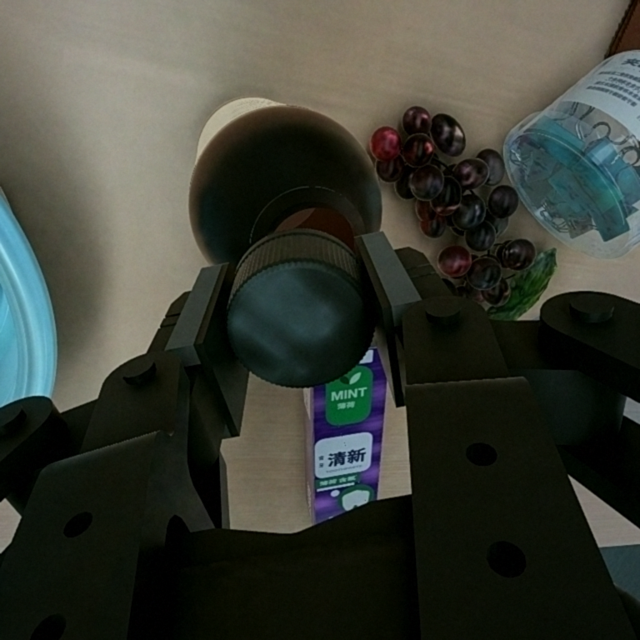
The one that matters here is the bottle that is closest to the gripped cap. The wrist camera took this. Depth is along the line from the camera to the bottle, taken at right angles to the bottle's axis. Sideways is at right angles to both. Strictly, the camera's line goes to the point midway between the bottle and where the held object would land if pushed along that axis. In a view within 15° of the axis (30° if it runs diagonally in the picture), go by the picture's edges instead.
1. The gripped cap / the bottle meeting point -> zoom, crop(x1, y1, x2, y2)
crop(70, 160, 340, 430)
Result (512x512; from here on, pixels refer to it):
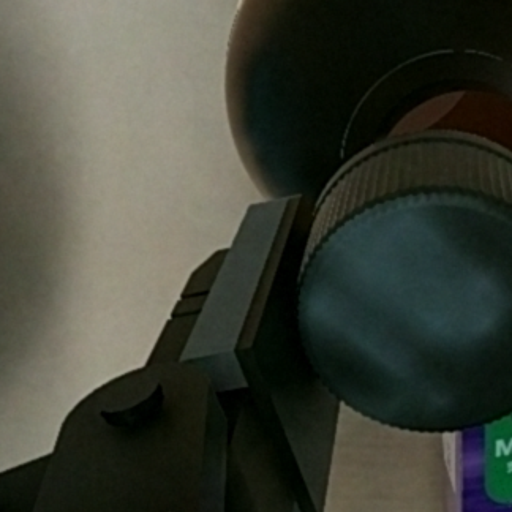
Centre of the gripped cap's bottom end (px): (436, 251)
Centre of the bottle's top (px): (454, 166)
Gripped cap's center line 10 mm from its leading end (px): (437, 290)
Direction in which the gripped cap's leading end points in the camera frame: [-0.05, -0.49, 0.87]
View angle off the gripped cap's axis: 25.7°
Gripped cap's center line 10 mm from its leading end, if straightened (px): (453, 288)
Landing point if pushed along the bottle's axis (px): (410, 192)
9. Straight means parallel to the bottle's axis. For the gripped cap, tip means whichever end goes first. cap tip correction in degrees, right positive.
-9.5
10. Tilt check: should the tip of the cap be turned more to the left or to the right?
left
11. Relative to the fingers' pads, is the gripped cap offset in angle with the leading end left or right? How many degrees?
0.2° right
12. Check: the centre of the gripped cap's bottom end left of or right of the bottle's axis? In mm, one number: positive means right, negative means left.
-7.4
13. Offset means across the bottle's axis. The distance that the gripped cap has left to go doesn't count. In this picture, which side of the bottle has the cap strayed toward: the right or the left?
It has strayed toward the left.
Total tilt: 10.1°
